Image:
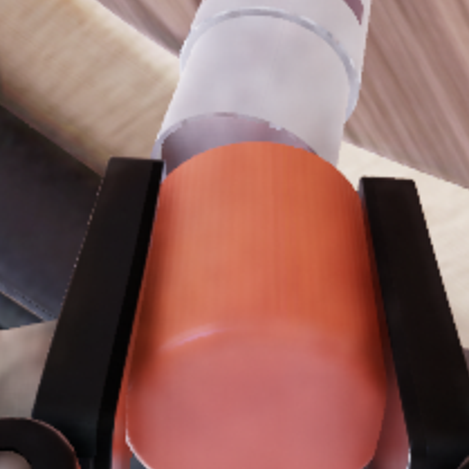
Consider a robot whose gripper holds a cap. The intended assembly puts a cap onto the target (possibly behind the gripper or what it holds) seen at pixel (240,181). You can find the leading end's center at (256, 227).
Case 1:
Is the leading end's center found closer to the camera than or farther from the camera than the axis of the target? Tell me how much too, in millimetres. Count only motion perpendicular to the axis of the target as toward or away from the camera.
Farther, 2 mm

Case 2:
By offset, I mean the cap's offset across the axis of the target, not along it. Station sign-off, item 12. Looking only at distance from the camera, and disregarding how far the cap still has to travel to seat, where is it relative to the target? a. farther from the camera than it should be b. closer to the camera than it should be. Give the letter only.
a

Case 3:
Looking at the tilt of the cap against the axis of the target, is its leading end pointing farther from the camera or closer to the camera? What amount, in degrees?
Farther, 9°

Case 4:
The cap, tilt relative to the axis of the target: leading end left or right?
Left

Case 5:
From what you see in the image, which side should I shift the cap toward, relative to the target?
The left
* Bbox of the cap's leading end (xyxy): [147, 140, 364, 304]
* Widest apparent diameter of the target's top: 187 px
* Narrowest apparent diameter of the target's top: 125 px
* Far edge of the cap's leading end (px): (238, 304)
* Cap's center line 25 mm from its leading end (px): (256, 420)
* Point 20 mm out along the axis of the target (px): (200, 325)
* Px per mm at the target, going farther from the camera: 5.3
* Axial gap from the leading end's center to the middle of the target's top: 5 mm
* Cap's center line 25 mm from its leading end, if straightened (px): (207, 435)
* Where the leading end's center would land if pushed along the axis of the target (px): (263, 197)
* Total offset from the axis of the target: 4 mm
